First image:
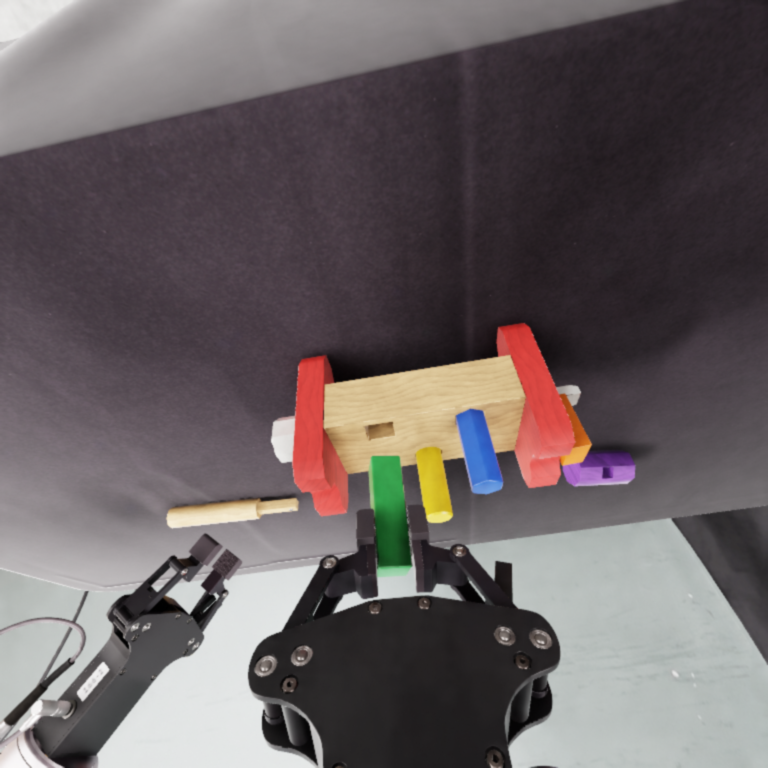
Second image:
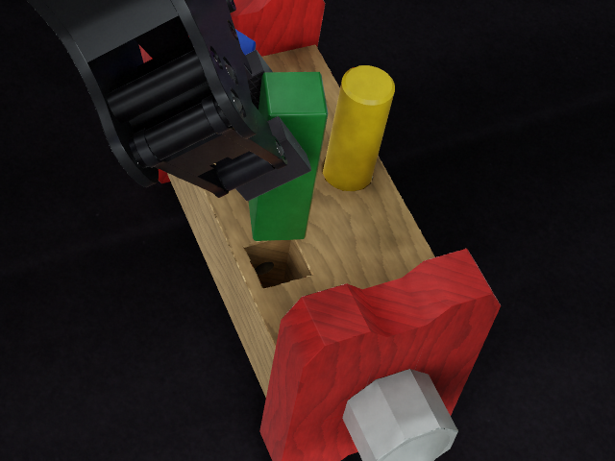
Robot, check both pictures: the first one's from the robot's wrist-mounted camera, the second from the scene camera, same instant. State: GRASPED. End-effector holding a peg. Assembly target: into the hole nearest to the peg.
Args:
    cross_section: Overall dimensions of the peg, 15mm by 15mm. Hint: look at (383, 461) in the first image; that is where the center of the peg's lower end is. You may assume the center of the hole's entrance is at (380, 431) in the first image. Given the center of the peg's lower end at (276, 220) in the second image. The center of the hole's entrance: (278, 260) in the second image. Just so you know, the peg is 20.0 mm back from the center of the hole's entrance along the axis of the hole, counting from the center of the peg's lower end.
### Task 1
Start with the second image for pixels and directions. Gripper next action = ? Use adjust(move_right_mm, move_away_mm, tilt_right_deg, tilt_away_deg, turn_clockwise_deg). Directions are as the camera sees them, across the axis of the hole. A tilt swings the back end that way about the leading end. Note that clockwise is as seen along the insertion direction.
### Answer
adjust(2.4, 0.5, 1, 0, -16)
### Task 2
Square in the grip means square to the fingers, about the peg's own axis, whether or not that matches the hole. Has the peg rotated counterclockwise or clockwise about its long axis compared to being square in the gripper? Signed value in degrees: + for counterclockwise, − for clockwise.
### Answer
-8.6
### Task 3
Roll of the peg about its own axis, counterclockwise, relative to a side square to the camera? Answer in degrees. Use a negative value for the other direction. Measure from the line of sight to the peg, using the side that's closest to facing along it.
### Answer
12.7
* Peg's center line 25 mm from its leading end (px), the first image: (387, 508)
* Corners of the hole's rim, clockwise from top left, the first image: (363, 426), (392, 421), (395, 436), (368, 440)
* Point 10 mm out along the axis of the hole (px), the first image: (381, 447)
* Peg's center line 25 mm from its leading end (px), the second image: (284, 165)
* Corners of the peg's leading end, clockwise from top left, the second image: (247, 200), (299, 198), (306, 241), (252, 243)
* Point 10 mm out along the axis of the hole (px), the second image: (281, 241)
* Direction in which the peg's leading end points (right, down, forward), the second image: [-0.11, 0.58, 0.81]
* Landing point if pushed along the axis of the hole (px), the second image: (270, 260)
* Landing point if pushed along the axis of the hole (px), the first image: (380, 429)
